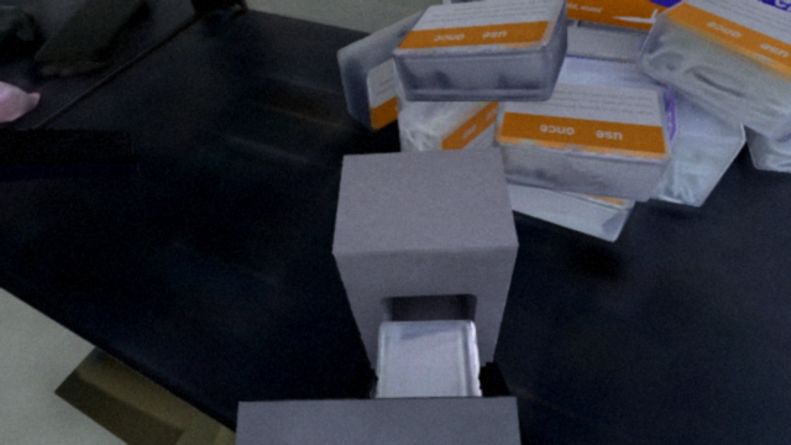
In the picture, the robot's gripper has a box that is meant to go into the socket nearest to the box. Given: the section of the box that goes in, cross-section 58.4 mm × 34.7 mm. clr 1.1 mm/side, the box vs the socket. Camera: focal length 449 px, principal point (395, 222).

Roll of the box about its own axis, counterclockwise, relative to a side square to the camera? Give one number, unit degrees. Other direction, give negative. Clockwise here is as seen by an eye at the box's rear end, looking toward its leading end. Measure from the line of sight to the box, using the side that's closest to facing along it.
2
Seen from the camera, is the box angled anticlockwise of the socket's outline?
Yes
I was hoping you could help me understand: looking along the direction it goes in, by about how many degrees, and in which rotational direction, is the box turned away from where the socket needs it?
2° counterclockwise
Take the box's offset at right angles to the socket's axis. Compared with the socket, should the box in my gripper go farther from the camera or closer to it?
It should go farther from the camera.
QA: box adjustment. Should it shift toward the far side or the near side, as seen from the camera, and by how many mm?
Far side, 2 mm
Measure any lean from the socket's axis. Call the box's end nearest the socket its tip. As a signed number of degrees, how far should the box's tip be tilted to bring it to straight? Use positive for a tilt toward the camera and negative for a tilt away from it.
+3°
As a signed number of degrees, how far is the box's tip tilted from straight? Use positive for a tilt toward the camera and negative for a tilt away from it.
-3°
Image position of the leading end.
(429, 350)
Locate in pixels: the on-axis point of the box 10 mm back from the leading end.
(430, 374)
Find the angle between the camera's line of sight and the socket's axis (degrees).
65
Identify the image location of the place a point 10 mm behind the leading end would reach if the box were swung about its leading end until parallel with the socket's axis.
(430, 375)
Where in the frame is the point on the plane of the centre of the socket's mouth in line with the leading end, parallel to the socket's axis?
(429, 328)
